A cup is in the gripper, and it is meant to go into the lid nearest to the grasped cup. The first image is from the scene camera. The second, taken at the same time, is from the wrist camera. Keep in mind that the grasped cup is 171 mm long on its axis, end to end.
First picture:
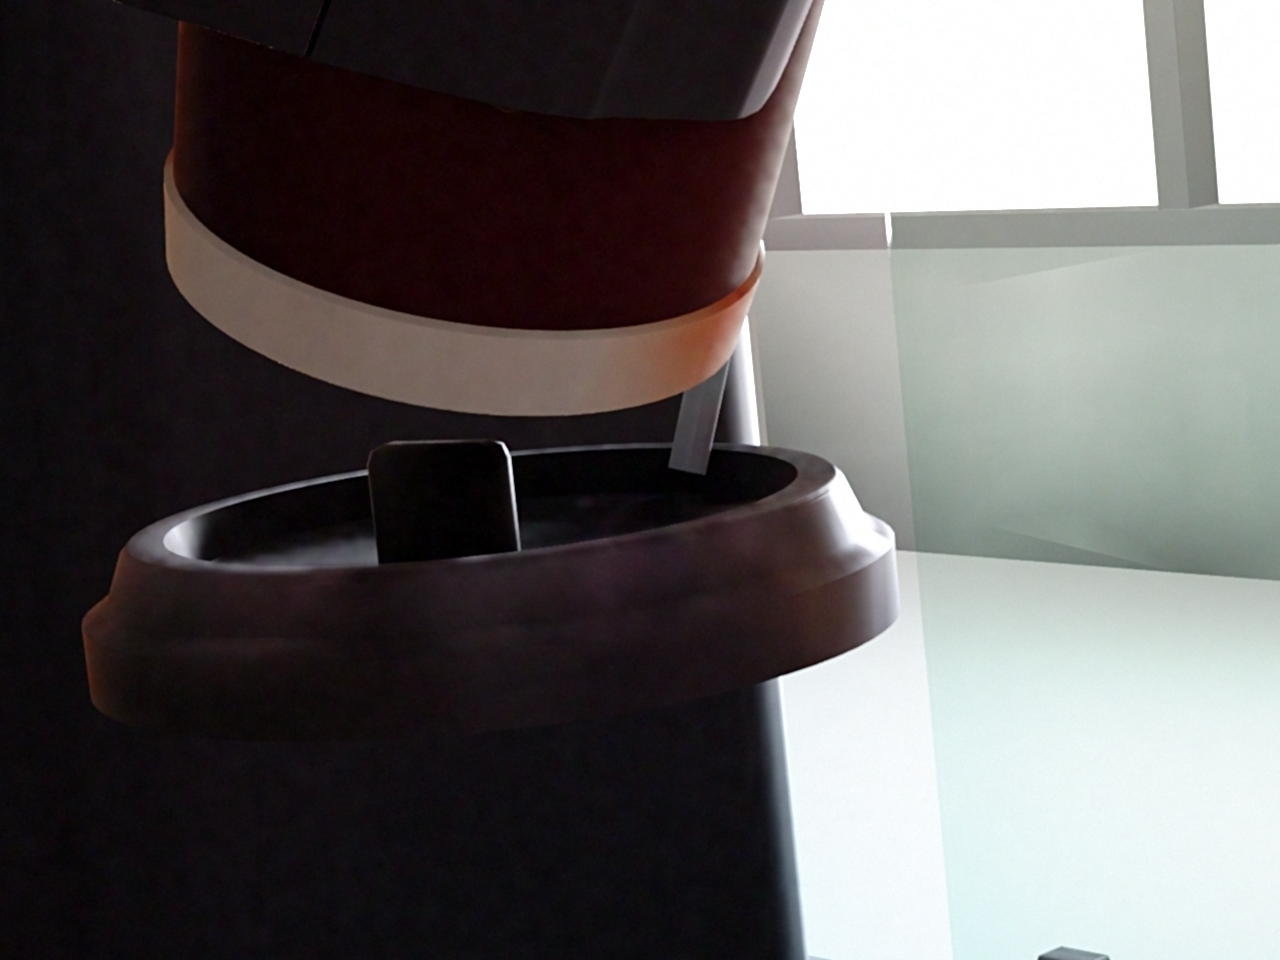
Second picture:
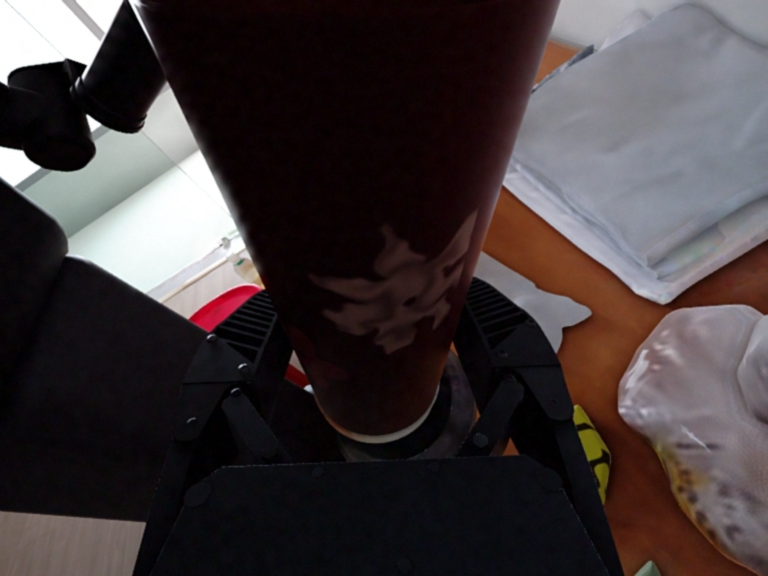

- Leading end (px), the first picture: (454, 288)
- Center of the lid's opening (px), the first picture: (481, 502)
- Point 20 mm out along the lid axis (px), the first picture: (462, 325)
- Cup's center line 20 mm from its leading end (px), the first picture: (480, 121)
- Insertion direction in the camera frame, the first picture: [0.10, 0.98, 0.15]
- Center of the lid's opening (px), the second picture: (393, 397)
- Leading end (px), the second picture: (376, 384)
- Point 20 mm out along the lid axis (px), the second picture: (380, 386)
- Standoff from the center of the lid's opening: 24.2 mm
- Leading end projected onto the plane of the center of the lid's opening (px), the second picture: (393, 398)
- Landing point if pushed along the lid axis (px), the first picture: (478, 502)

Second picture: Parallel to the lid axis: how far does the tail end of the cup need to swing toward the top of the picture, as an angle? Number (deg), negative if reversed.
-7

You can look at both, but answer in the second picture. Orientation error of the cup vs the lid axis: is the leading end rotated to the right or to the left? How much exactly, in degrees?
Left, 23 deg

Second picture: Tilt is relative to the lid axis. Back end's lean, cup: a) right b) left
a
